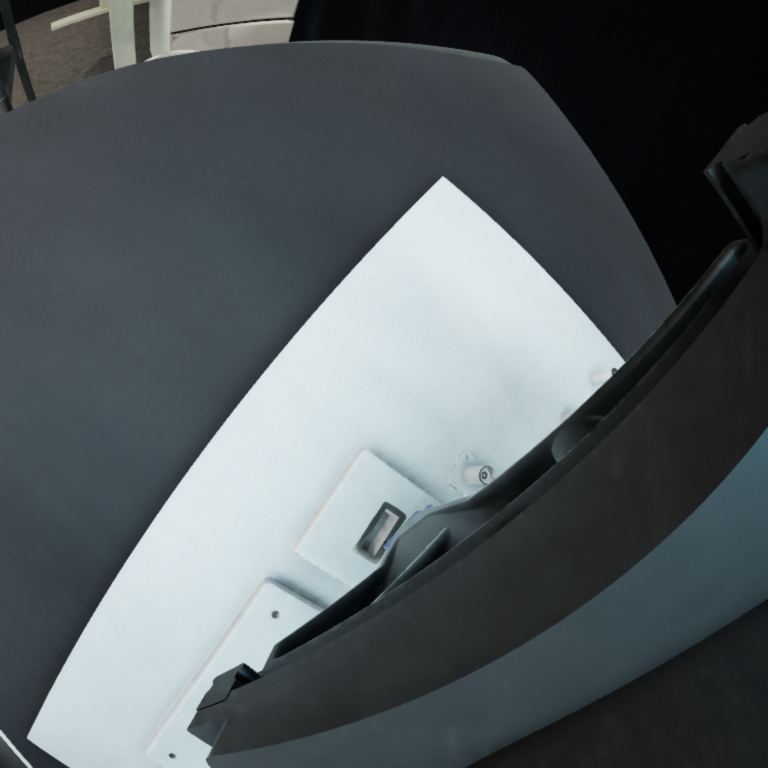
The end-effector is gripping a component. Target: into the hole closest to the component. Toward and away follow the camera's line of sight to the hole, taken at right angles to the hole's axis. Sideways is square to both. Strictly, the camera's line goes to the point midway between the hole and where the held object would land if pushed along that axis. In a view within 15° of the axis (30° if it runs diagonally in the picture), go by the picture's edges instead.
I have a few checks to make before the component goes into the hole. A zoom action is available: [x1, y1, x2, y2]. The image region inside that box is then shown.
[320, 460, 440, 580]
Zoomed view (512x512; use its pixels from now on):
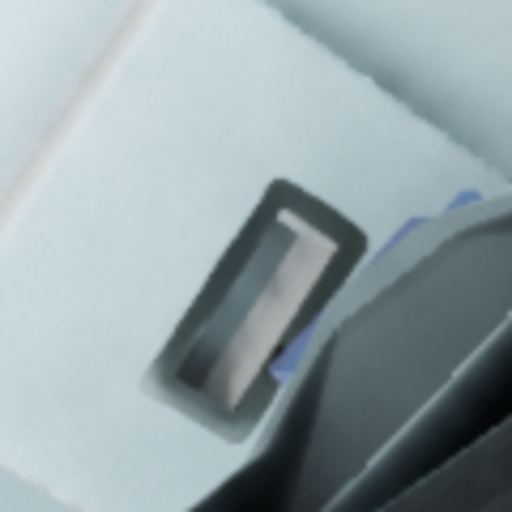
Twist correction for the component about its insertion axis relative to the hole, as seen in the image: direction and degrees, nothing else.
counterclockwise 13.8°
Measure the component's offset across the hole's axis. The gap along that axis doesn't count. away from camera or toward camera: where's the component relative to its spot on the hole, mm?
away from camera, 2.1 mm
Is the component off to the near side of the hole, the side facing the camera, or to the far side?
far
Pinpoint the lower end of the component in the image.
[365, 318]
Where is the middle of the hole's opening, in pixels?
[258, 311]
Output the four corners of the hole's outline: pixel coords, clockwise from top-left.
[283, 205], [342, 246], [234, 415], [171, 376]
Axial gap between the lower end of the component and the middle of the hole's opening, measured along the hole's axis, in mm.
17.2 mm
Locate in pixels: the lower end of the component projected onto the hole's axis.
[331, 341]
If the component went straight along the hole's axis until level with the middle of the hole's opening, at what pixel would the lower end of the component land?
[290, 290]
